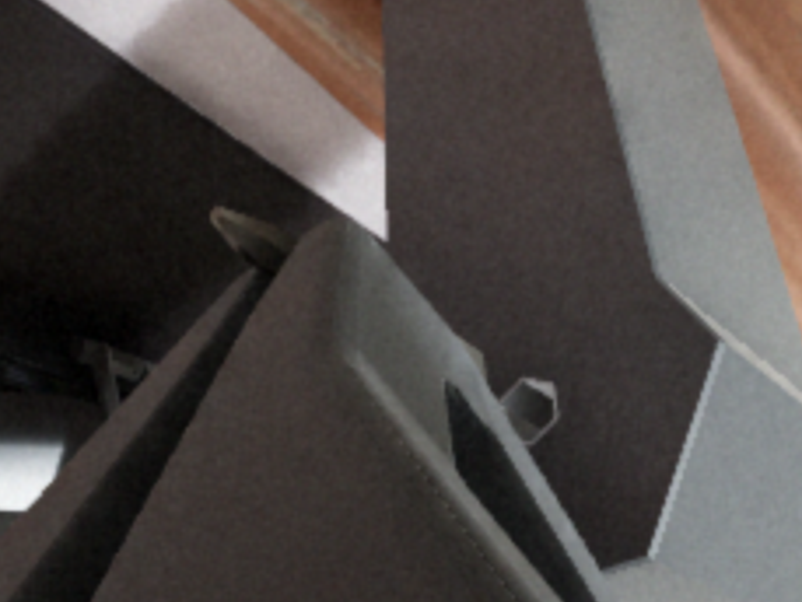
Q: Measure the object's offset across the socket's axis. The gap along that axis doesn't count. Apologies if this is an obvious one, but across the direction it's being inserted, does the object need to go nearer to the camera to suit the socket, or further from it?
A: nearer

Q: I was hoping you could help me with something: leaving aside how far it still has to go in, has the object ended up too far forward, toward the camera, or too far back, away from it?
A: back

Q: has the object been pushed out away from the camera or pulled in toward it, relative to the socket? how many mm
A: pushed out away from the camera, 2.5 mm

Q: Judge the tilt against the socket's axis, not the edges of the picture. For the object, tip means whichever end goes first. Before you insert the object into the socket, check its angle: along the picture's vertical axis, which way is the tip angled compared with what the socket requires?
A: Down
